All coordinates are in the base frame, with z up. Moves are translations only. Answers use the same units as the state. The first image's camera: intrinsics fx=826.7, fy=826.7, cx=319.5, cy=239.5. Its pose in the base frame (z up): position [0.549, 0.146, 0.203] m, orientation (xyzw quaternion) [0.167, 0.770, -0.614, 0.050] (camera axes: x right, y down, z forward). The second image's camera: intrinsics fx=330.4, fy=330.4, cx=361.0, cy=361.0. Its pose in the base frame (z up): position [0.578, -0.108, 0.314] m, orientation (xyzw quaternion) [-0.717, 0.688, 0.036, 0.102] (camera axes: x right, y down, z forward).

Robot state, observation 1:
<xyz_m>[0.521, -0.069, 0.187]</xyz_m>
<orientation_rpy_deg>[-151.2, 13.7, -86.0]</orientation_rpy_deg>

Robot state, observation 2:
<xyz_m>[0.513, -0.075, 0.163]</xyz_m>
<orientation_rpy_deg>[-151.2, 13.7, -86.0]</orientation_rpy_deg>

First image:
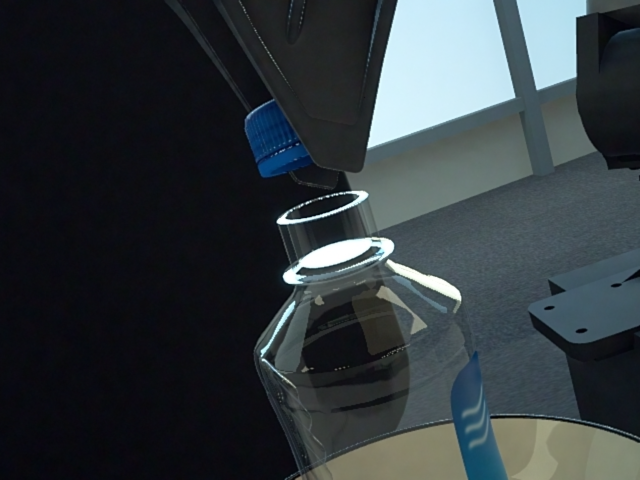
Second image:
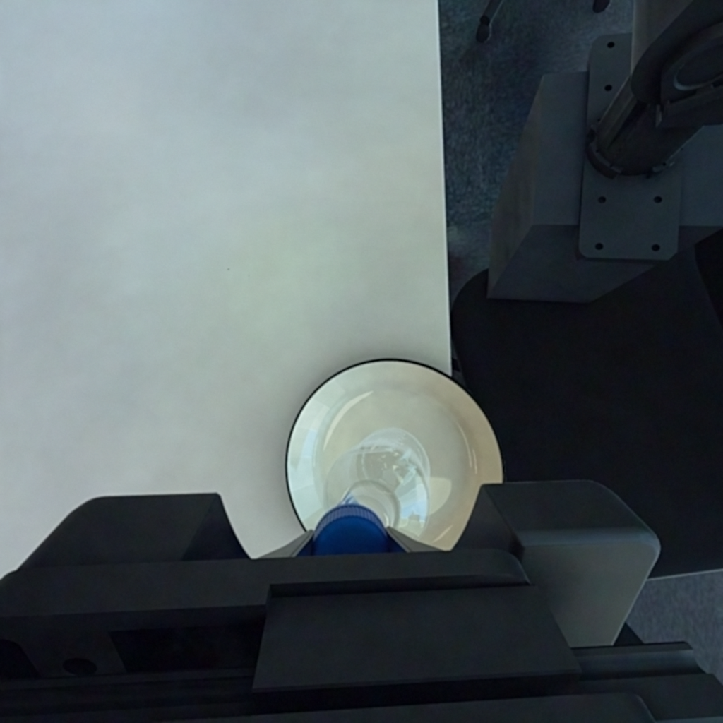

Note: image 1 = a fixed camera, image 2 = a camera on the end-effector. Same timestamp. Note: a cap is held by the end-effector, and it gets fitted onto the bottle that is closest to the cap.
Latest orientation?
[-151.2, 13.7, -86.0]
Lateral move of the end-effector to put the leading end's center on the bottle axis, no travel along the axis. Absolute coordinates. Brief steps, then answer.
Now at [0.513, -0.075, 0.163]
Move by [0.002, -0.003, 0.000]
x: 0.513 + 0.002 = 0.515
y: -0.075 - 0.003 = -0.078
z: 0.163 + 0.000 = 0.163
So: [0.515, -0.078, 0.163]
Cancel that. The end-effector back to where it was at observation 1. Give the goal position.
[0.521, -0.069, 0.187]
